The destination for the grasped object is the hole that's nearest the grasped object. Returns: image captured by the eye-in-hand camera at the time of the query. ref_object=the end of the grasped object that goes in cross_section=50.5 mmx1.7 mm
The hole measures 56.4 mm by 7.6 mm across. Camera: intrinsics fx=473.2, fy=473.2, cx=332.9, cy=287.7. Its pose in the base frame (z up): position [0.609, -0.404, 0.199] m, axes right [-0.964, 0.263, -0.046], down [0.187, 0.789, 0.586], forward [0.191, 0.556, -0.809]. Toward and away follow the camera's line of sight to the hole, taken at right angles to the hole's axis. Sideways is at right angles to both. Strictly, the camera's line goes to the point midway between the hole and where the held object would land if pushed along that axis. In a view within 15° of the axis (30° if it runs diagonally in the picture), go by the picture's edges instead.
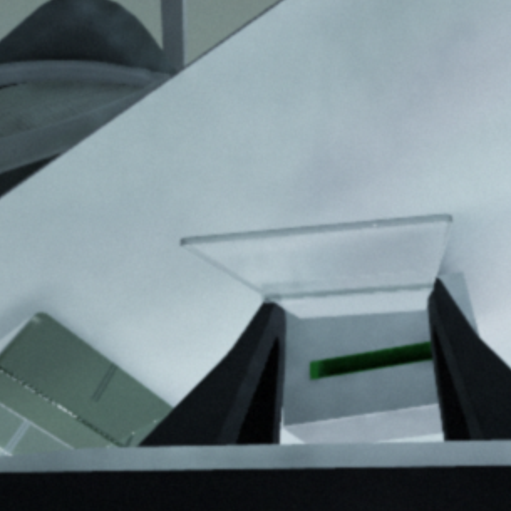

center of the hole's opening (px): (380, 359)
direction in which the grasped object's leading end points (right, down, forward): [0.15, 0.19, 0.97]
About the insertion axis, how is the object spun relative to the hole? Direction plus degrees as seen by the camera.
CW 5°
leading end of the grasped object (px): (361, 312)
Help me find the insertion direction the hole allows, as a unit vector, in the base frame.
[0.00, 0.91, -0.41]
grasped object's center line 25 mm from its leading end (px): (355, 302)
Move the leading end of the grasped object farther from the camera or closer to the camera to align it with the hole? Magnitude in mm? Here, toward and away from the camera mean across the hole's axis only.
10.9 mm closer
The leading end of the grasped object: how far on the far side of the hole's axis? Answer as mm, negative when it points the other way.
10.9
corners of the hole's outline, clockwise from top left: (317, 361), (444, 339), (447, 356), (318, 377)
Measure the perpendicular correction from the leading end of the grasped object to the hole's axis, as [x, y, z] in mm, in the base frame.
[-1.9, 4.4, 9.9]
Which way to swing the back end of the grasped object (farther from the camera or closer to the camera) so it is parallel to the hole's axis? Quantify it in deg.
20 degrees farther
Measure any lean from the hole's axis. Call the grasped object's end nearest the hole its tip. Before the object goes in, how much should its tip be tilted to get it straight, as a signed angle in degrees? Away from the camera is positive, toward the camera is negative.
-20°
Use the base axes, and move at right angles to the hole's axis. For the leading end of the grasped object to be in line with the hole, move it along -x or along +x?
-x
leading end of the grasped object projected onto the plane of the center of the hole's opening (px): (373, 337)
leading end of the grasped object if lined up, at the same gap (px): (369, 336)
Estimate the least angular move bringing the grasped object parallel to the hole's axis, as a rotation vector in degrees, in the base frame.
[19, 2, 4]
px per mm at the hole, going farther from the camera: 2.2
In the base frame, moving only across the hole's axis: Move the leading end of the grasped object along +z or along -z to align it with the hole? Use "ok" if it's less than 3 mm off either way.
+z
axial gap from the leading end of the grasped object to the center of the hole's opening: 25.0 mm
